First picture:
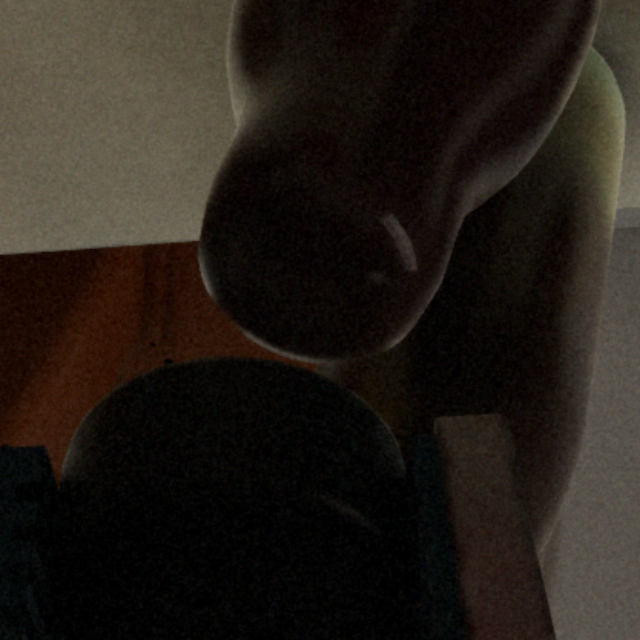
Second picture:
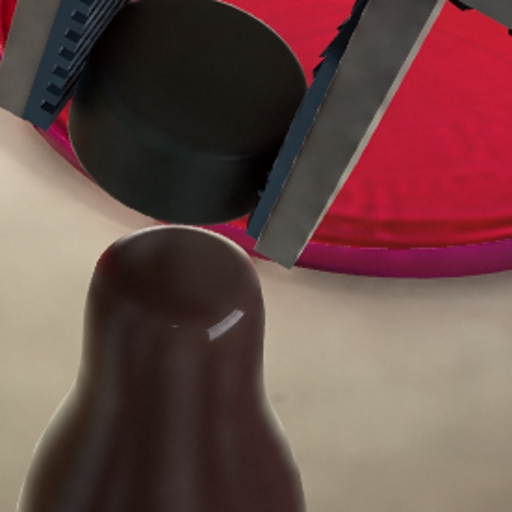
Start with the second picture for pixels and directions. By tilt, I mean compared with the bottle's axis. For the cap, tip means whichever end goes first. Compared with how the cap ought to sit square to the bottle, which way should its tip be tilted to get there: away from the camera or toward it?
Toward it

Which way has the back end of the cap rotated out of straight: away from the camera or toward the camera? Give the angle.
Toward the camera, 6°

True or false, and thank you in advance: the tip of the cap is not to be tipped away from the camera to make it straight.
True

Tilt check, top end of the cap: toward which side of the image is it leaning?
Right

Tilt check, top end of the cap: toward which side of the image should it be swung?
Left

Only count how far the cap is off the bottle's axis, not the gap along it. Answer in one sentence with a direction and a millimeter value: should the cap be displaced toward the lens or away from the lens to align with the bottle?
It should be displaced 2.4 mm away from the lens.

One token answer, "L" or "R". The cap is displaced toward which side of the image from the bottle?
L

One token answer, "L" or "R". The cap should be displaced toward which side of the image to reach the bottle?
R
